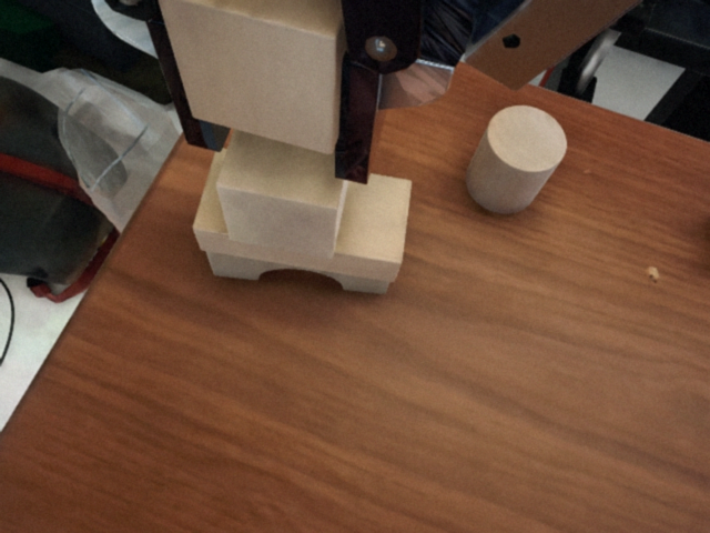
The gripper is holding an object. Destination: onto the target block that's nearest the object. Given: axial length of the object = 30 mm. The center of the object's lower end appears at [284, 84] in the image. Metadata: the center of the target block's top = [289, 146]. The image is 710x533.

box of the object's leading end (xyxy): [191, 20, 370, 157]
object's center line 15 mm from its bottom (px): [280, 26]
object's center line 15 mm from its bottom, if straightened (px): [282, 27]
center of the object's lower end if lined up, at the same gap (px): [287, 79]
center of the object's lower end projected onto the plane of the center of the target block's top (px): [287, 151]
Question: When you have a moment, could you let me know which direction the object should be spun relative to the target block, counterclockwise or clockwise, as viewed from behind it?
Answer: Counterclockwise
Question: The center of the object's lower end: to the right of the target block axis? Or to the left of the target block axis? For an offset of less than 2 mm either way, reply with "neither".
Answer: neither
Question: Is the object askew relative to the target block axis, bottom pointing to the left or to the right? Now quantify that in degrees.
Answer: right, 1°
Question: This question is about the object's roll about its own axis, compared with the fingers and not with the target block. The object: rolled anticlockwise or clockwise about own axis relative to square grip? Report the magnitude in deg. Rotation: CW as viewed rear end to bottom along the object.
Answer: clockwise, 3°
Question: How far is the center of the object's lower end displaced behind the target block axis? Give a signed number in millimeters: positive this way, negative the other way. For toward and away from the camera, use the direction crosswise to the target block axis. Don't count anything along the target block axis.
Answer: -1
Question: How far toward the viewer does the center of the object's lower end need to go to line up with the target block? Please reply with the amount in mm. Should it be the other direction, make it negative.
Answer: -1
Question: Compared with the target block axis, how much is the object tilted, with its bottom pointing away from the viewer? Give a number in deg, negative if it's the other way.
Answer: -1
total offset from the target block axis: 2 mm
